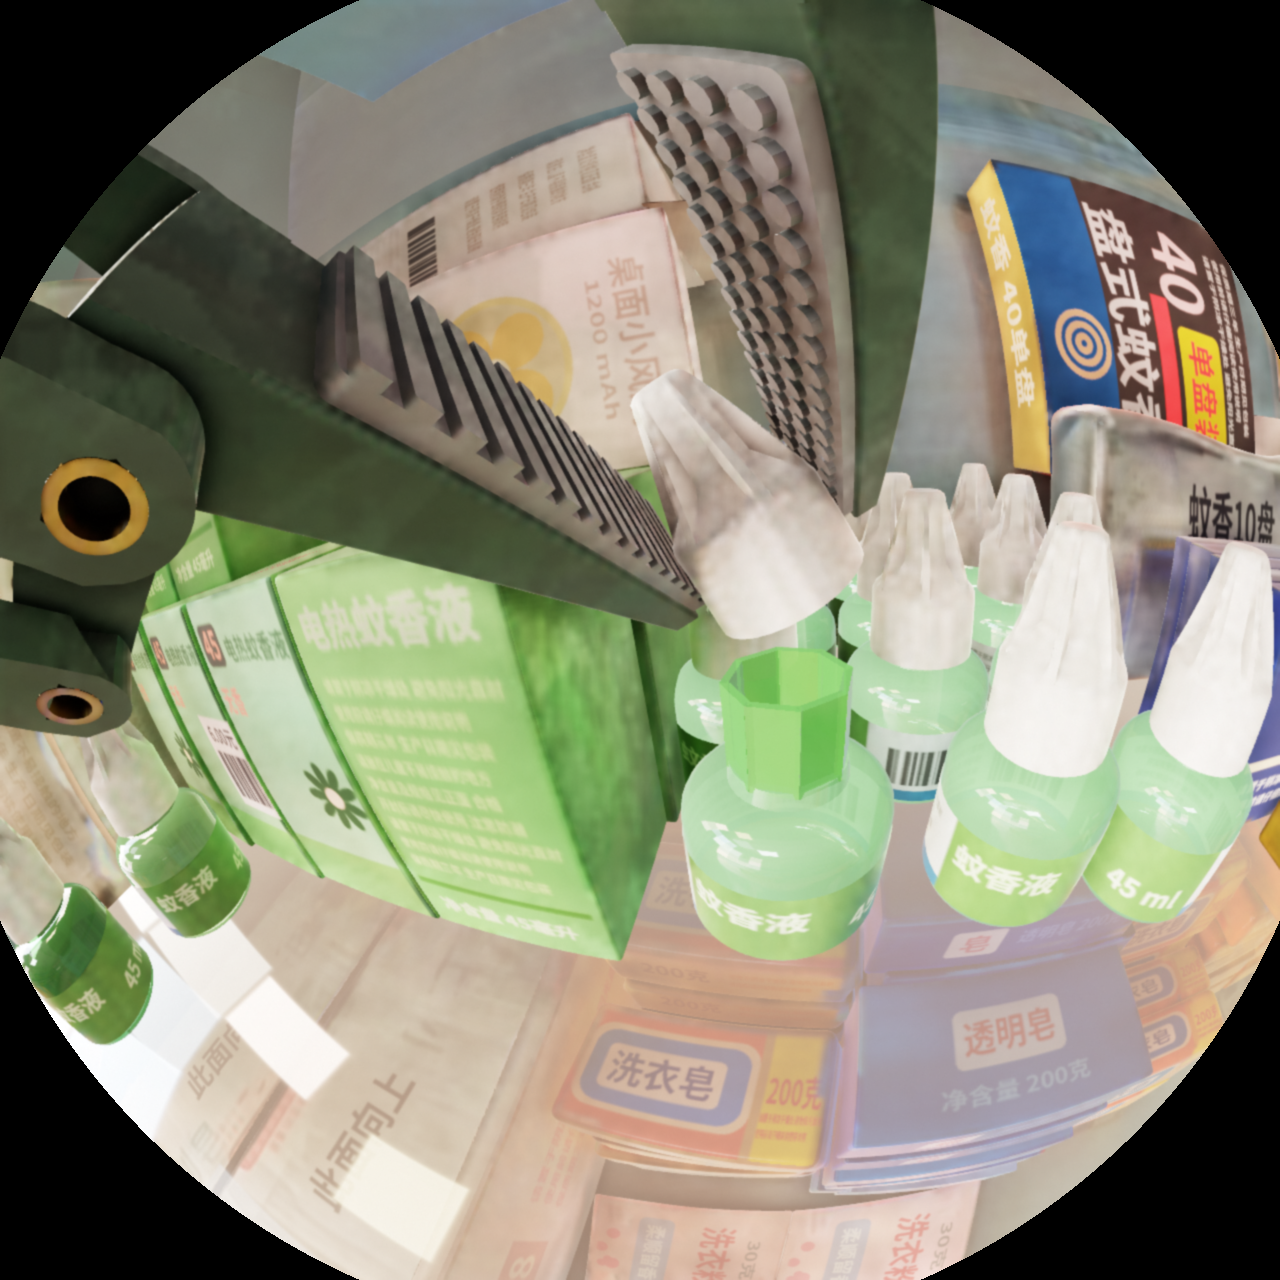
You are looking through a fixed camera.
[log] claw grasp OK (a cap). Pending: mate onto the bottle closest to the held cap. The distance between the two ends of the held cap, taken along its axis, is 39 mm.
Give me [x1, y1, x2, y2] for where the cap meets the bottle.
[500, 220, 990, 710]
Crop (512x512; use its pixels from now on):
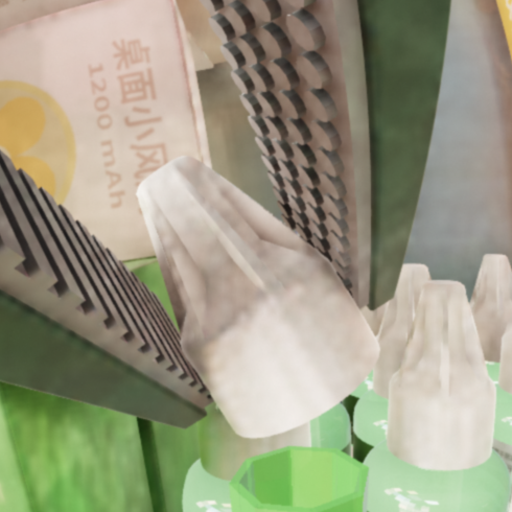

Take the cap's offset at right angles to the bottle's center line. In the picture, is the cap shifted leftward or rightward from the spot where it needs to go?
It's shifted rightward.

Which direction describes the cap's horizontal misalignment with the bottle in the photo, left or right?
Right

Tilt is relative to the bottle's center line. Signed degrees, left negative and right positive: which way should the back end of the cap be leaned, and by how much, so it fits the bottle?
+26°

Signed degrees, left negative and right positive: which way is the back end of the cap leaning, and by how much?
-26°

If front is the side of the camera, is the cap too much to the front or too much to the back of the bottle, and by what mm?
Too much to the back, 10 mm.

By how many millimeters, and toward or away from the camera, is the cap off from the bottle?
10 mm away from the camera.
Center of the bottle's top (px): (300, 475)
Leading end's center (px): (304, 384)
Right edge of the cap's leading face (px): (379, 345)
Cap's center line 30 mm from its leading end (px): (197, 221)
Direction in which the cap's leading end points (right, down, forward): [0.58, 0.76, 0.28]
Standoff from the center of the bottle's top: 11 mm
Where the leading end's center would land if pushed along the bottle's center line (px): (307, 447)
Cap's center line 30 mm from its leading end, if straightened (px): (285, 190)
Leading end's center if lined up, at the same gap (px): (297, 405)
